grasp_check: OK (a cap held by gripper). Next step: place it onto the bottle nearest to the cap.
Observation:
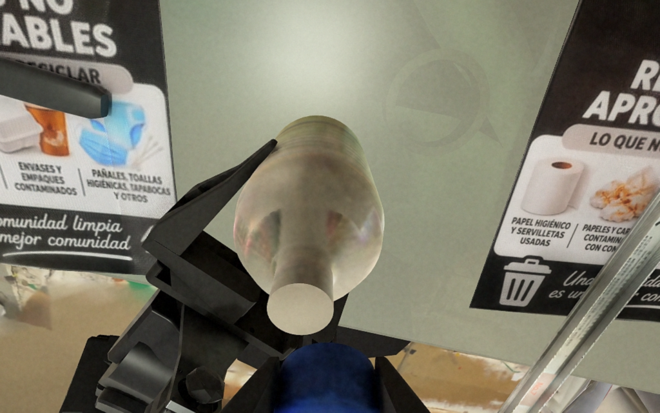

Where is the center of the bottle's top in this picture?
[300, 310]
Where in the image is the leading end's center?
[327, 375]
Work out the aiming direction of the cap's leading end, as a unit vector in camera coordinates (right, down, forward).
[0.00, -0.45, 0.89]
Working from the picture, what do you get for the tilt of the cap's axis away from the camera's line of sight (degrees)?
54
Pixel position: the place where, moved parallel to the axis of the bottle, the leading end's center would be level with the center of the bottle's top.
[328, 316]
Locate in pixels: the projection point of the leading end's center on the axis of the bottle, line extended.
[293, 369]
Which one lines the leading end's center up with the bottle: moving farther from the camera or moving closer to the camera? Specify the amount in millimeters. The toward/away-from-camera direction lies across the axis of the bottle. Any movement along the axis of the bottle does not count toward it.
2.1 mm closer
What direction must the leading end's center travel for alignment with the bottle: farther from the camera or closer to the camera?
closer
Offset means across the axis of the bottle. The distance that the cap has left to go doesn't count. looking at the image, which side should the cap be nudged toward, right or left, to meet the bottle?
left
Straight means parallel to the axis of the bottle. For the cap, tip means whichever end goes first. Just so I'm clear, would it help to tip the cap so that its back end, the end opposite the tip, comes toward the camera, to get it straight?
Yes
